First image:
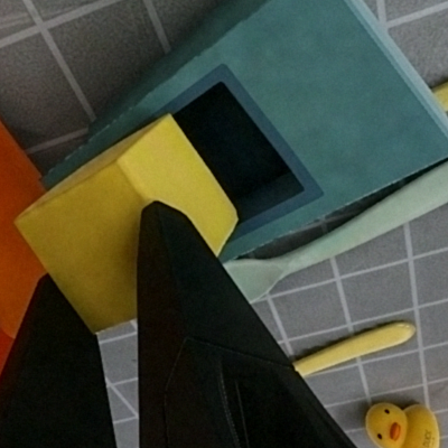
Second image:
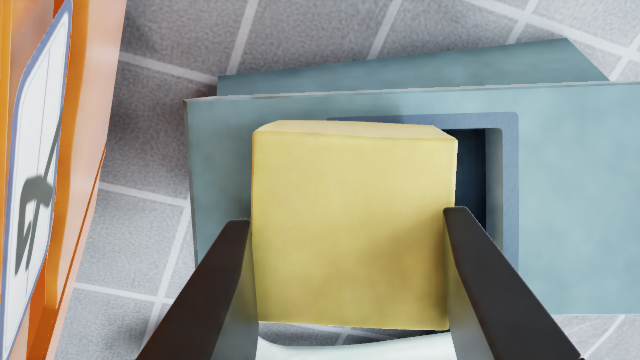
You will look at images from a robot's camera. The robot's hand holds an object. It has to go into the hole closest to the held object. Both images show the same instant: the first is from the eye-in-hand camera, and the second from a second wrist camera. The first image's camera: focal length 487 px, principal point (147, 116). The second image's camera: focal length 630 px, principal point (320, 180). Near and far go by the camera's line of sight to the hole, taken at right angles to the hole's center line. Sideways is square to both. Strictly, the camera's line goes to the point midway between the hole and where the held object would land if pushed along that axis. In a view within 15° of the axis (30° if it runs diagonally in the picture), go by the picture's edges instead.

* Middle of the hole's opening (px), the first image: (210, 167)
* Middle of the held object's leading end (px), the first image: (157, 189)
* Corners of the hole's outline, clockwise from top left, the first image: (126, 147), (222, 79), (306, 190), (200, 244)
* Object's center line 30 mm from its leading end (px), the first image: (111, 247)
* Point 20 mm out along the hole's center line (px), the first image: (187, 201)
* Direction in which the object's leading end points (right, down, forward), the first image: [0.37, -0.32, 0.87]
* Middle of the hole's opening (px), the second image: (422, 207)
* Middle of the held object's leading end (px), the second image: (352, 197)
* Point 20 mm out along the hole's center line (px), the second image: (431, 228)
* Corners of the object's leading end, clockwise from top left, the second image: (276, 118), (436, 124), (426, 274), (273, 266)
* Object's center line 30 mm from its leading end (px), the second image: (350, 231)
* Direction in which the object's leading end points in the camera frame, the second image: [0.06, -0.17, 0.98]
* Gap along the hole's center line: 4.0 mm
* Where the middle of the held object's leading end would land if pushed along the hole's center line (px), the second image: (353, 194)
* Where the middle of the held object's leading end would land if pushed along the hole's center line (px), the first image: (162, 183)

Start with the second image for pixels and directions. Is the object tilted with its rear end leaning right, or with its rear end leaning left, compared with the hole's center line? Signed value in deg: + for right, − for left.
0.8

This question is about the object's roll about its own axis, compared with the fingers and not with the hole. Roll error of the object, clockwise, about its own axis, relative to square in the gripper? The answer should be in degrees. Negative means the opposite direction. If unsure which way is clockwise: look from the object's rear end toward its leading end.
6.1

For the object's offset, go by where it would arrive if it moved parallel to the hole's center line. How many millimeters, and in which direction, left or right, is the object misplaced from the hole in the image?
16.0 mm, left

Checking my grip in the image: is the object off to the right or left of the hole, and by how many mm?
Left, 16.0 mm

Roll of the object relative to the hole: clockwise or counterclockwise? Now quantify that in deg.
Clockwise, 4.3°

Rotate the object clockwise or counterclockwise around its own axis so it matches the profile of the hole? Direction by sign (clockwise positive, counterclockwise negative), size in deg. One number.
-4.3

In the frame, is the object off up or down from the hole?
up
